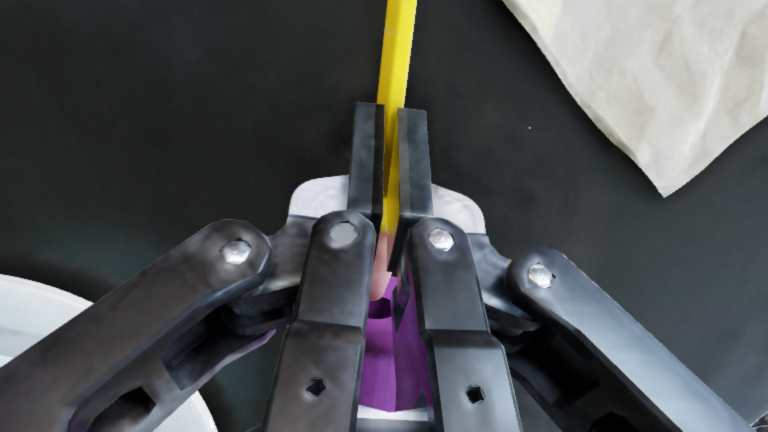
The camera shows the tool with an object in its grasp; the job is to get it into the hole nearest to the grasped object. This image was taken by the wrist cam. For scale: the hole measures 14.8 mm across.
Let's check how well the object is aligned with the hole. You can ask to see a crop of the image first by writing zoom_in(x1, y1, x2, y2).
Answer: zoom_in(330, 250, 430, 350)
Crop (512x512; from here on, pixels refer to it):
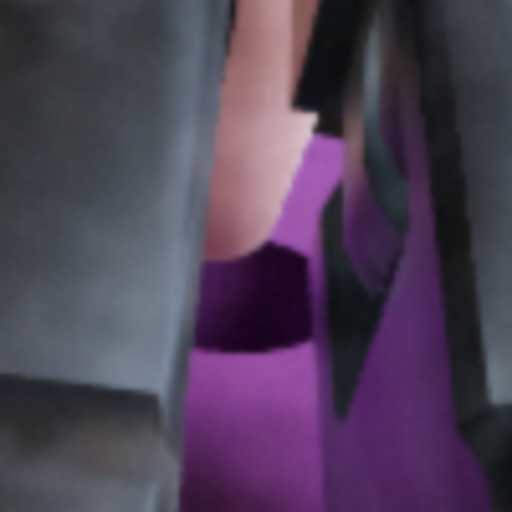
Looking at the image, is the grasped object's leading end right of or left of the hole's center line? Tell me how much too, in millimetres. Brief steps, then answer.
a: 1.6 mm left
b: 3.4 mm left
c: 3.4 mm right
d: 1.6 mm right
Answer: Leading end at (195, 243), hole at (217, 288)
Gap along the axis ≈ 2.7 mm
Pushed straight in, it lands at (190, 284)
Its miss has a component of 27.5 px left
Scale that way ≈ 17.15 px/mm
Offset = 27.5 / 17.15 = 1.6 mm
Answer: a
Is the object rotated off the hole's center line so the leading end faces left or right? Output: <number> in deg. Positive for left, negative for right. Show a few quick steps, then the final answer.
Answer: Leading end at (195, 243)
10 mm back along its center line: (213, 85)
If it were straight, that would be at (213, 84)
The difference has a component of 0.4 px right
At about 17.63 px/mm, that's 0.4 / 17.63 = 0.0 mm
Its tail end leans asin(0.0 / 10) = 0° that way
Answer: 0
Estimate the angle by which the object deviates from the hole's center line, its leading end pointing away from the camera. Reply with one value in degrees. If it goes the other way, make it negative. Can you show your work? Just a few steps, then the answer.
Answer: Leading end at (195, 243)
10 mm back along its center line: (213, 85)
If it were straight, that would be at (213, 84)
The difference has a component of 1.5 px toward the camera
At about 6.93 px/mm, that's 1.5 / 6.93 = 0.2 mm
Its tail end leans asin(0.2 / 10) = 1° that way, so its leading end points away from the camera
Answer: 1
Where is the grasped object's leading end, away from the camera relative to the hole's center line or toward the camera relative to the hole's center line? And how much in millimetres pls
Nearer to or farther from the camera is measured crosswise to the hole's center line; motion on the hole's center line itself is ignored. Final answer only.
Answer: 0.1 mm away
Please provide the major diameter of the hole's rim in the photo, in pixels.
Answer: 254
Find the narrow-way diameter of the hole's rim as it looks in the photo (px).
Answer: 121
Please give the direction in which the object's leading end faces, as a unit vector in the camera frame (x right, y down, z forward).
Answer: [-0.11, 0.95, 0.30]
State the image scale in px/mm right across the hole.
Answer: 17.2
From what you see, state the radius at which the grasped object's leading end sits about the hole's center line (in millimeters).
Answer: 1.6
